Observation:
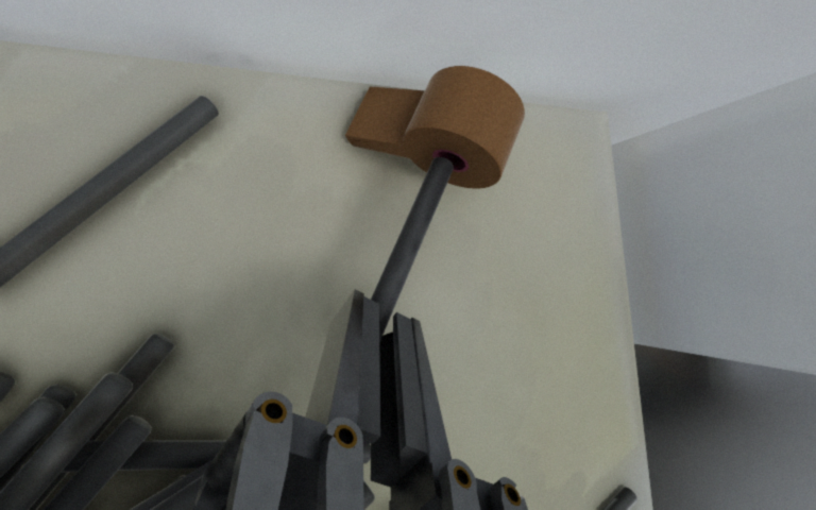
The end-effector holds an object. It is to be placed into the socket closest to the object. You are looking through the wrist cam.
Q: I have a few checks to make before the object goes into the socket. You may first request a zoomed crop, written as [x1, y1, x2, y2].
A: [380, 120, 500, 240]
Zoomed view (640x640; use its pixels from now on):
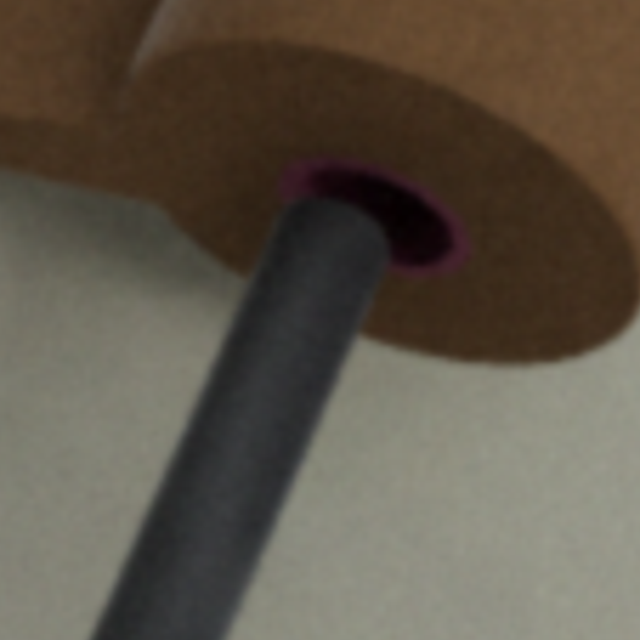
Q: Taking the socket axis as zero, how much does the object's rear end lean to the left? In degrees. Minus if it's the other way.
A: 0
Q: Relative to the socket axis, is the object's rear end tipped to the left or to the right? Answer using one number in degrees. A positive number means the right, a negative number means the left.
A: 0
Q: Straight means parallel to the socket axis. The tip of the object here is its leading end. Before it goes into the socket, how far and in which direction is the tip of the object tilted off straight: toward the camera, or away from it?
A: 4° away from the camera
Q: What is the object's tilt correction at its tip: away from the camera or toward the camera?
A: The tip needs 4° toward the camera.
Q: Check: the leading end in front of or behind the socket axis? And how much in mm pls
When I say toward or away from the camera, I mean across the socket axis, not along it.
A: 0.3 mm behind
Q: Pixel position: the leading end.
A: [338, 225]
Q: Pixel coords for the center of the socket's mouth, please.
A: [373, 218]
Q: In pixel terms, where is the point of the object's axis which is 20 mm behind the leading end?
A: [259, 408]
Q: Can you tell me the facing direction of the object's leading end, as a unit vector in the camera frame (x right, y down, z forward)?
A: [0.38, -0.88, 0.28]
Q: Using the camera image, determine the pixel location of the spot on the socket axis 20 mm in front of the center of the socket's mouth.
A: [292, 407]
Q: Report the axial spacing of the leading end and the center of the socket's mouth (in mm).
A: 1.9
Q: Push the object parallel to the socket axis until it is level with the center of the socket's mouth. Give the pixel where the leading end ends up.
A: [346, 208]
